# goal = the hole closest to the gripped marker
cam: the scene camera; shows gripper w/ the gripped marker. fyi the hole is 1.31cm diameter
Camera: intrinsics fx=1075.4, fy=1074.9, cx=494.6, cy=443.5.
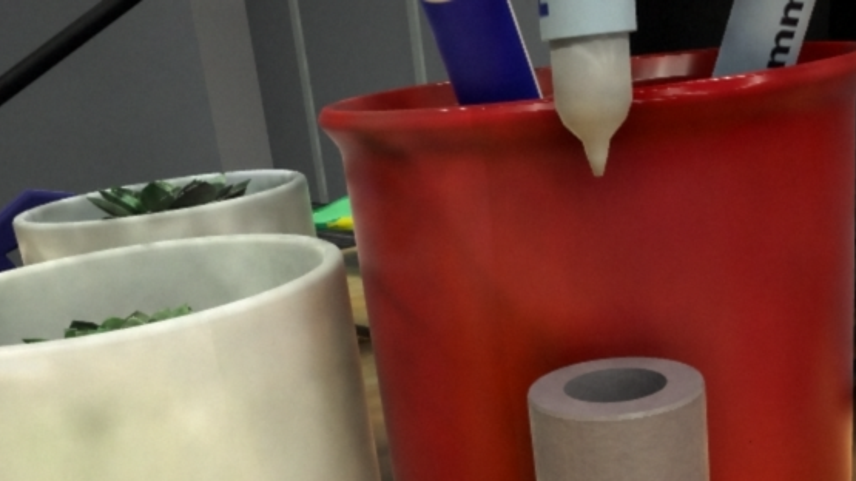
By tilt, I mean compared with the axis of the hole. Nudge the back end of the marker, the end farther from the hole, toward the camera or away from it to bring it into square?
Toward the camera
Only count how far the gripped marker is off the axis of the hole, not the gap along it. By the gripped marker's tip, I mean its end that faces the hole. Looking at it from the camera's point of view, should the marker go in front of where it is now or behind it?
behind
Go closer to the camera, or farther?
Farther.
